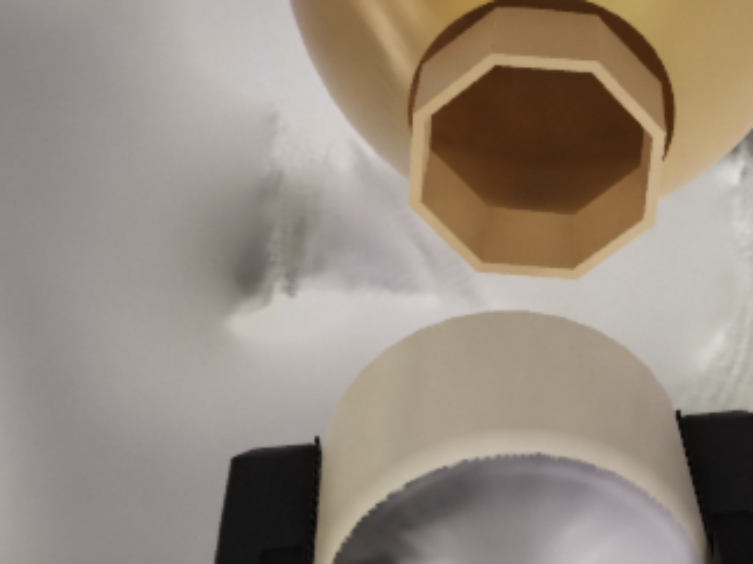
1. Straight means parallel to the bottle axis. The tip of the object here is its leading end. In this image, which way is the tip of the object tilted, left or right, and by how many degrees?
Left, 5 degrees
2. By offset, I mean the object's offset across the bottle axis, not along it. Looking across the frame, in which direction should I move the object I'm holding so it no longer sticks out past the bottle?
To the right.
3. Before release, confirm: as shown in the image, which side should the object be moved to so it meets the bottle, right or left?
Right
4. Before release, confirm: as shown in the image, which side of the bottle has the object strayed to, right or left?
Left
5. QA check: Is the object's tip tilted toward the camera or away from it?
The tip is tilted 5° away from the camera.
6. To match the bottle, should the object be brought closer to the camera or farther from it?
Closer
